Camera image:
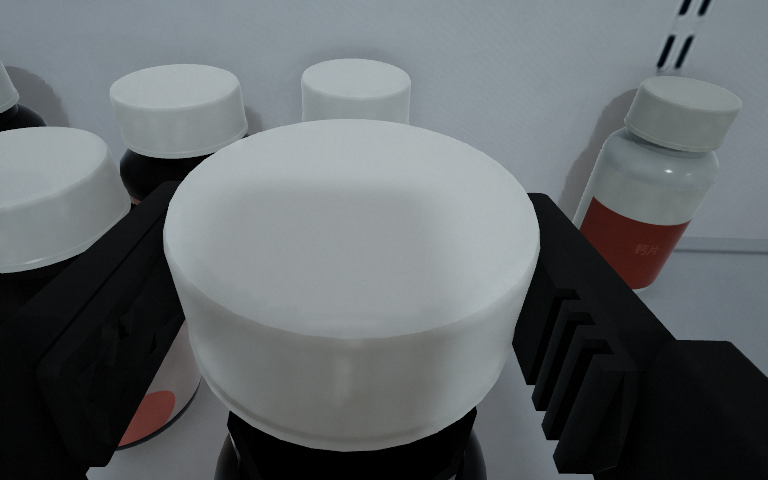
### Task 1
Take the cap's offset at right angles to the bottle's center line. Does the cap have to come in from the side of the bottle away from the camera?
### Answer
Yes
